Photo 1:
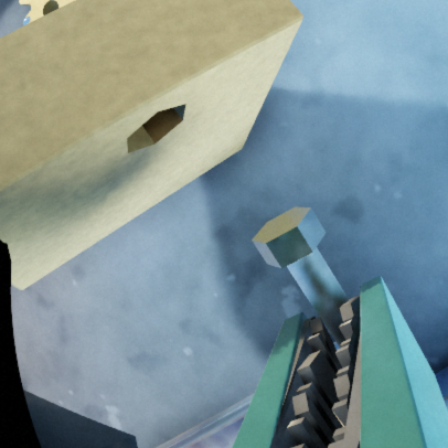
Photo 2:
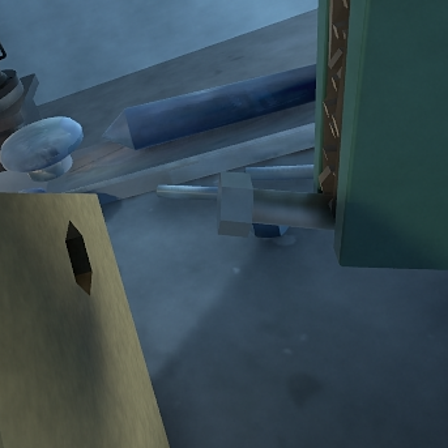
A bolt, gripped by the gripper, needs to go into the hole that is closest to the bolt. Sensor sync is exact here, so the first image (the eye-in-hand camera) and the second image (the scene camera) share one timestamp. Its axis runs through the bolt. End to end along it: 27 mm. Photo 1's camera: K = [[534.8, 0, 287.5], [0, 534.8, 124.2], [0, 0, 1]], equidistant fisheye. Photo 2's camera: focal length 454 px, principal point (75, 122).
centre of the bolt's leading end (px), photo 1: (281, 224)
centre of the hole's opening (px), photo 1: (156, 128)
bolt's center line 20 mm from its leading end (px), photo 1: (338, 315)
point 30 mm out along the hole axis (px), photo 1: (262, 271)
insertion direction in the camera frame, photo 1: [-0.61, -0.77, 0.19]
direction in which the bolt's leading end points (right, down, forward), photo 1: [-0.50, -0.85, -0.15]
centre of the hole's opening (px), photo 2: (79, 257)
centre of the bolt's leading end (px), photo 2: (218, 202)
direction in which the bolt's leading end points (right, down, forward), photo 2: [-0.97, -0.05, 0.24]
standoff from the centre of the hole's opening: 25.7 mm
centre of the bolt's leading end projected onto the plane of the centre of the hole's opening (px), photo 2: (85, 240)
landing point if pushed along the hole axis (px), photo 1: (189, 103)
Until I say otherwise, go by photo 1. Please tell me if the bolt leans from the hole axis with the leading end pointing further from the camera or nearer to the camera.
nearer
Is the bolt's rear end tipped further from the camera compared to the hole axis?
yes
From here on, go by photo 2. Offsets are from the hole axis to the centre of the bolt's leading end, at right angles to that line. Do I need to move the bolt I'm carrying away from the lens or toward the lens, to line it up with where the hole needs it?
I need to move it toward the lens.
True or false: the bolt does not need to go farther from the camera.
True
